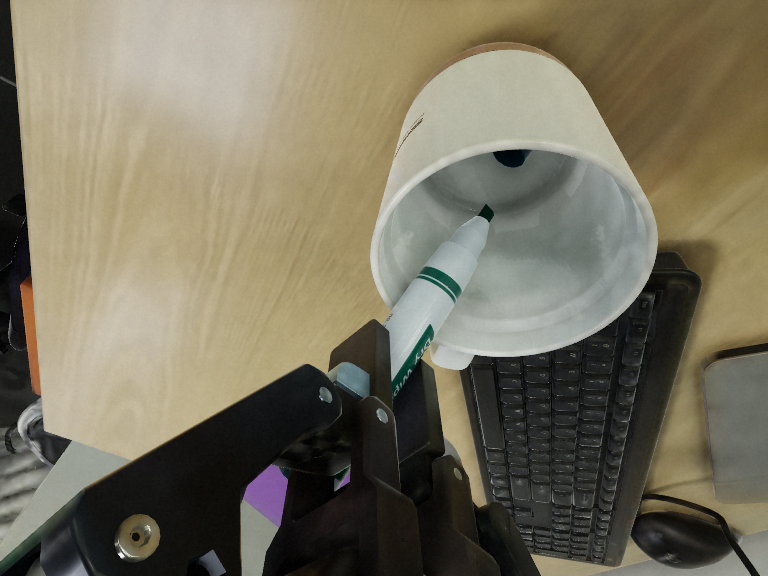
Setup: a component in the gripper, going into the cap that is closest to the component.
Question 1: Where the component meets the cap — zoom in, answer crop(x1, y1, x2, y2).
crop(440, 140, 610, 310)
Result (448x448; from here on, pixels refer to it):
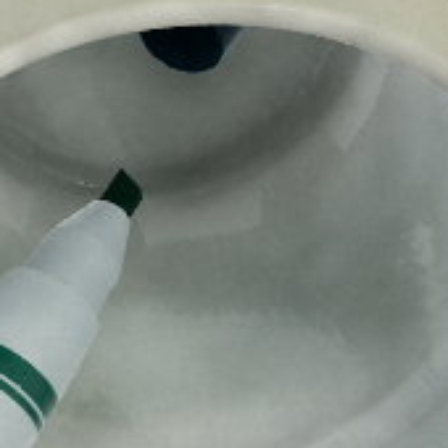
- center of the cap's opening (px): x=179, y=38
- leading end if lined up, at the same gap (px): x=111, y=141
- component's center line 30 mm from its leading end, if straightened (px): x=30, y=330
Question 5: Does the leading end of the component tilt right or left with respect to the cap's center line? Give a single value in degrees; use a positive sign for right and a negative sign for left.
1
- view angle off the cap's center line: 50 degrees
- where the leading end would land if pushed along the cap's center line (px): x=196, y=73
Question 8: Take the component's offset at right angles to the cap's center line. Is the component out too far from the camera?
Yes
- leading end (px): x=130, y=175
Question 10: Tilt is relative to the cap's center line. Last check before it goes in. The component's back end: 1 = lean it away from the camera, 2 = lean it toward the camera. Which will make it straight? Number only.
2
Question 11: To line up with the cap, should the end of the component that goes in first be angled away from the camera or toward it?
away
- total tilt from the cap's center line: 2 degrees
